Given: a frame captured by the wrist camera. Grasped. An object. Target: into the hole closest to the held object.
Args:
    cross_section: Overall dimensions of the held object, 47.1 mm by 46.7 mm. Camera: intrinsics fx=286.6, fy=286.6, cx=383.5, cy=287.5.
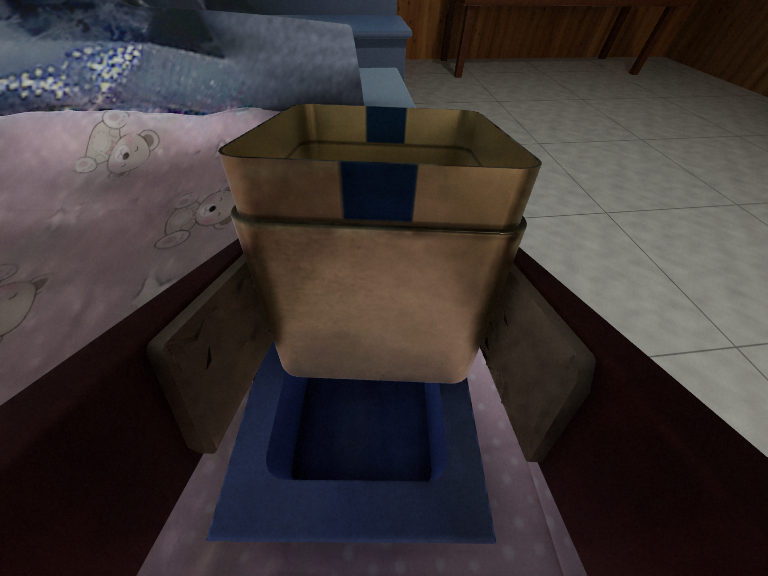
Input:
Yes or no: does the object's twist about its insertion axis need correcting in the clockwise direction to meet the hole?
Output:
No

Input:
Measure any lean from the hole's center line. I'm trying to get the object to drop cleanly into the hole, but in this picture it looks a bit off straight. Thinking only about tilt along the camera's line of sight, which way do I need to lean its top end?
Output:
Toward the camera

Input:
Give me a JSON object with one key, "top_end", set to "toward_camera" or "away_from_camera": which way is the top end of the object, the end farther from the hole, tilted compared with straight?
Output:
{"top_end": "away_from_camera"}

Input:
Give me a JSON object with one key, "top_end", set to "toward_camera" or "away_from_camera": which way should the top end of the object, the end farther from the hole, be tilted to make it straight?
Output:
{"top_end": "toward_camera"}

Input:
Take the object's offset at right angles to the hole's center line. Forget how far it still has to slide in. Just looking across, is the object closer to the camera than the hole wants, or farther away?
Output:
farther away

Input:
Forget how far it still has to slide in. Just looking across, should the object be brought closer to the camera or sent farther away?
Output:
closer

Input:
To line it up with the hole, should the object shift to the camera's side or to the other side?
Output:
the camera's side

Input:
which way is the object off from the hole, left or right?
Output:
right

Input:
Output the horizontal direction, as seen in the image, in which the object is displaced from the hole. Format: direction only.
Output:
right
